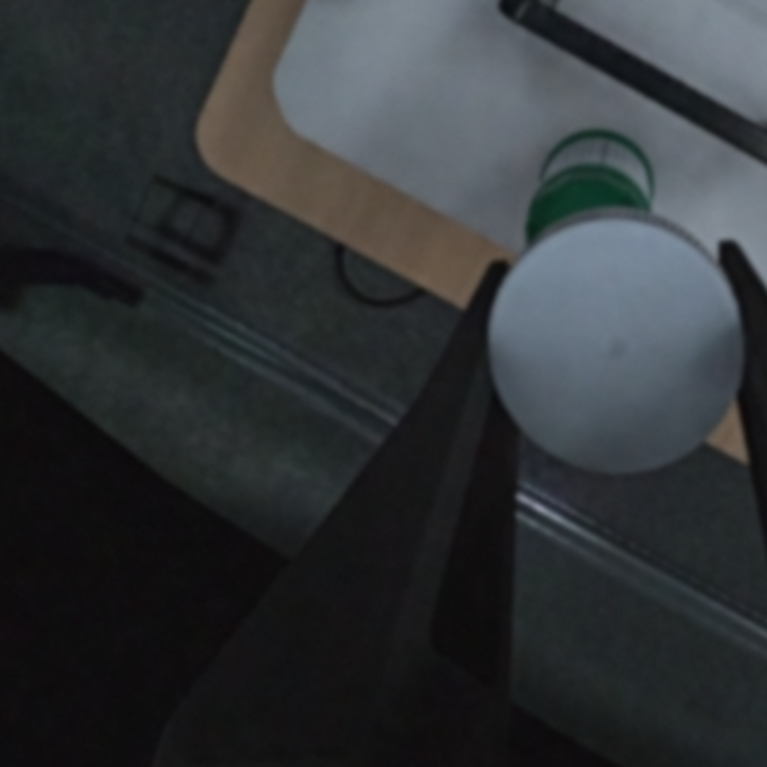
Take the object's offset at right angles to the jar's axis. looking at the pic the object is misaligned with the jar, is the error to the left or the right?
to the right
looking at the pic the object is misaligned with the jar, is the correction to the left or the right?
to the left
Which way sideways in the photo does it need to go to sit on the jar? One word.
left
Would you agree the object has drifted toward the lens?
Yes
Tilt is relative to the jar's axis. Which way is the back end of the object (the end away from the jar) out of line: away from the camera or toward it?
Toward it
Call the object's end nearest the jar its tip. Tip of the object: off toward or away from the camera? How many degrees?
Away, 10°
